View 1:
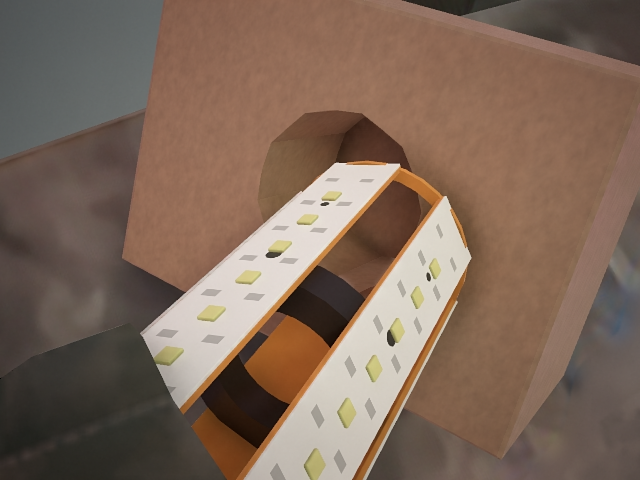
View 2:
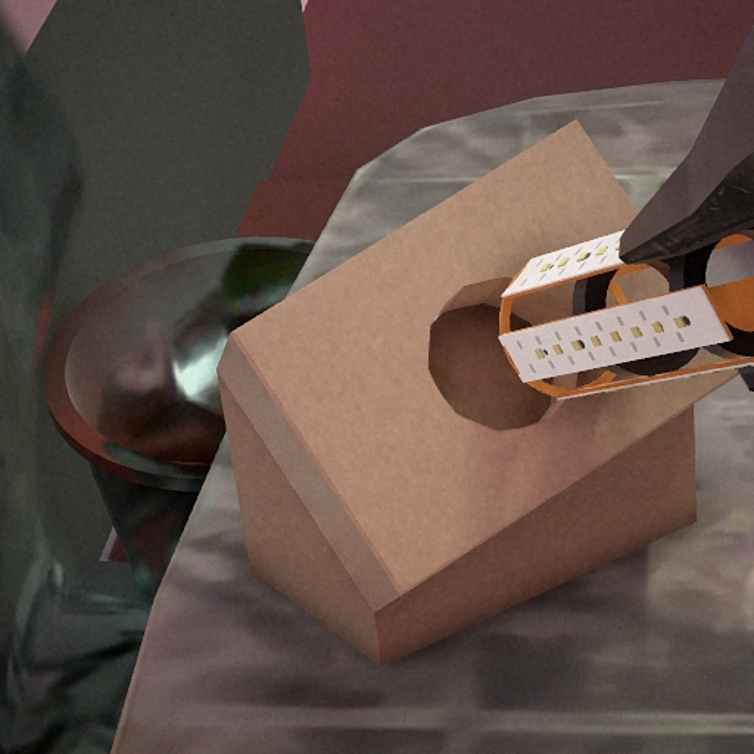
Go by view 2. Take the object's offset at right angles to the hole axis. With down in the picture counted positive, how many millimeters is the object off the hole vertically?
-6.4 mm

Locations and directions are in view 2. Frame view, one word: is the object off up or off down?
up

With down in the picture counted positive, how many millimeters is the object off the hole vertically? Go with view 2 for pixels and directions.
-6.4 mm

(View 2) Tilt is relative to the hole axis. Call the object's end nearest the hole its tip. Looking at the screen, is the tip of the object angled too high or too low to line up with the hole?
Too high

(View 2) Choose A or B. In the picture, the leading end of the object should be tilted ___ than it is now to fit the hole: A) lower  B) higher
A

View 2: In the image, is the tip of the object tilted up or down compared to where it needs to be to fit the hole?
up

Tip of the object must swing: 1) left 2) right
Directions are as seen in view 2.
2

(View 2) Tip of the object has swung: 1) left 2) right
1

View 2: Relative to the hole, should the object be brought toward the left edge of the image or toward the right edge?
It should be brought toward the left edge.
